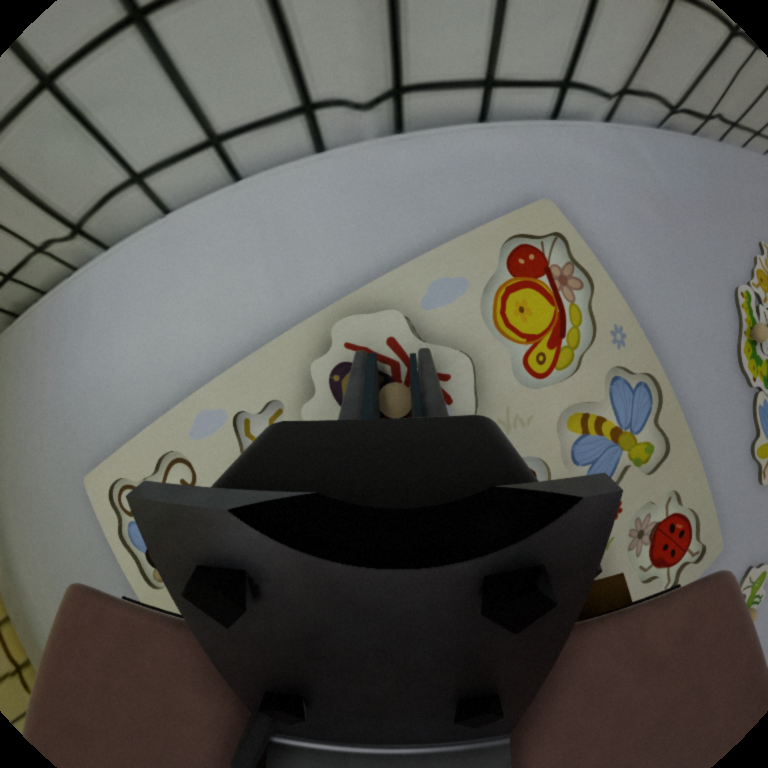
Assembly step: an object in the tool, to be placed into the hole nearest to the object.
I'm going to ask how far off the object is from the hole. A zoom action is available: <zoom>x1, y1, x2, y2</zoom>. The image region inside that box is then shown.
<zoom>220, 260, 540, 580</zoom>
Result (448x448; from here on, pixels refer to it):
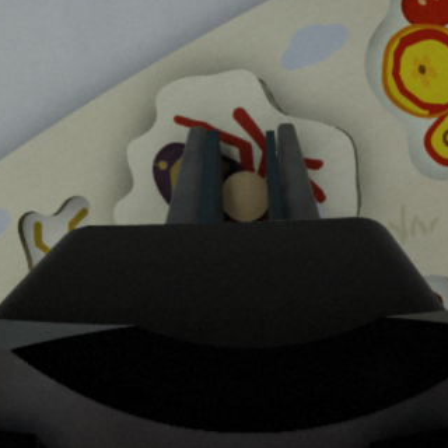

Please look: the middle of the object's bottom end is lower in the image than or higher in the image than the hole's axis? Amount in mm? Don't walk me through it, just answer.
lower, 1.9 mm

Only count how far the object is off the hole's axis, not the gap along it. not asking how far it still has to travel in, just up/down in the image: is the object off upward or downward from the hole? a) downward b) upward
a

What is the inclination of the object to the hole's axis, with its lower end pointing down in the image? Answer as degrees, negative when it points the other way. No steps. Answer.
-8

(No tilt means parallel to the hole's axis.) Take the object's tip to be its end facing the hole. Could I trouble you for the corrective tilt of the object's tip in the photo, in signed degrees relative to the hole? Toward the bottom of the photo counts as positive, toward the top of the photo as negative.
+8°
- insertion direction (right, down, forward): [0.07, 0.11, 0.99]
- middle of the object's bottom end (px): (236, 190)
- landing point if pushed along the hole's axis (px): (237, 192)

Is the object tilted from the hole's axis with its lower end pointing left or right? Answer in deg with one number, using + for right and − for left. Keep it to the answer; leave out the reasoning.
-1
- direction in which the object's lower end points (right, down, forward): [0.04, -0.03, 1.00]
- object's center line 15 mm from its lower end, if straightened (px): (232, 186)
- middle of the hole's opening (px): (248, 185)
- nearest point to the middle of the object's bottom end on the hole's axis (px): (247, 183)
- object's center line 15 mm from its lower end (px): (234, 194)
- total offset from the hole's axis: 3.7 mm
